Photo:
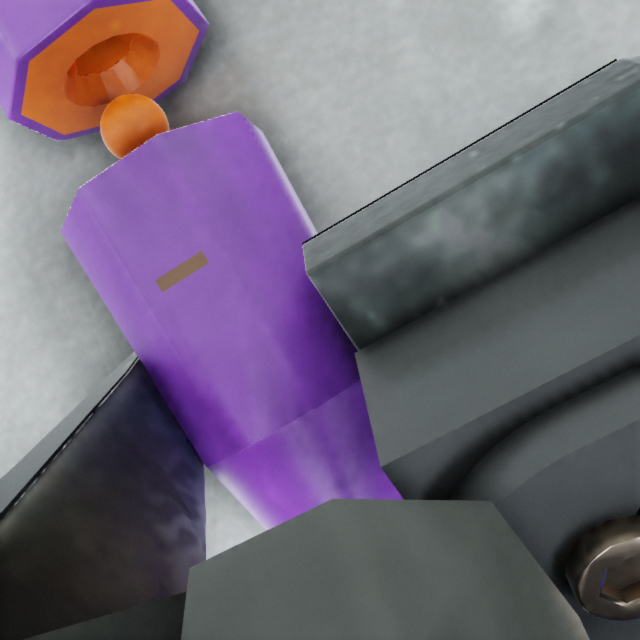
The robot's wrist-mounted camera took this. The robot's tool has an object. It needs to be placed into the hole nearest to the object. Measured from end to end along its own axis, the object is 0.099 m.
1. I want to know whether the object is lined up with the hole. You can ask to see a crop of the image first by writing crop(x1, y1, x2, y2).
crop(0, 0, 360, 360)
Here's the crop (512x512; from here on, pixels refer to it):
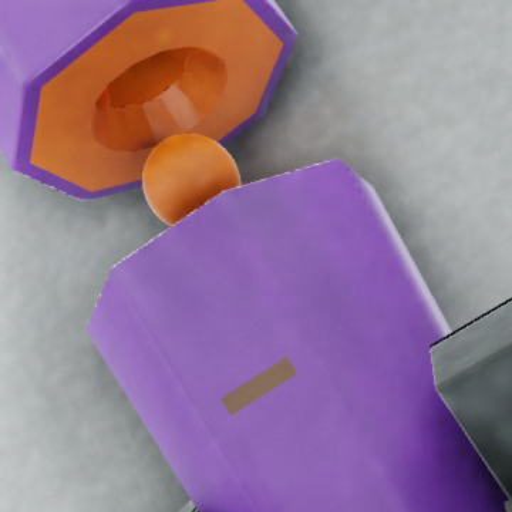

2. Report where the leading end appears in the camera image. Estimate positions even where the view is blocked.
(168, 143)

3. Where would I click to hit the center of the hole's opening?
(159, 100)

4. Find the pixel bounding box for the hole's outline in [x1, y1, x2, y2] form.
[93, 48, 223, 148]

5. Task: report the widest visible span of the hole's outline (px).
145 px

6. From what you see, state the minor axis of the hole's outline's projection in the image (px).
80 px

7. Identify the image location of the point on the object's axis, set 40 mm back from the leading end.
(342, 442)

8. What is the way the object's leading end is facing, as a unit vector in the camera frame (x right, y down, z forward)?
[-0.50, -0.86, 0.05]

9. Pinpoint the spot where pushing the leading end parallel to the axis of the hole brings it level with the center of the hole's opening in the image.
(147, 109)

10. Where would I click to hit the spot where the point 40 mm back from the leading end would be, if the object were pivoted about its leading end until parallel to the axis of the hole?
(349, 433)

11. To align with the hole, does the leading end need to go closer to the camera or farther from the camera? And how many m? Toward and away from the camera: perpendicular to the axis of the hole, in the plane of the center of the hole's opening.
closer, 0.0003 m

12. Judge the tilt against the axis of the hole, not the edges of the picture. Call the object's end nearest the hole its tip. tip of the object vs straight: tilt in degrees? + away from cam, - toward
-4°

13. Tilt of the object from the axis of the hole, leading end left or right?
right

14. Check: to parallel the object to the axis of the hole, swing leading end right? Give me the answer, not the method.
no
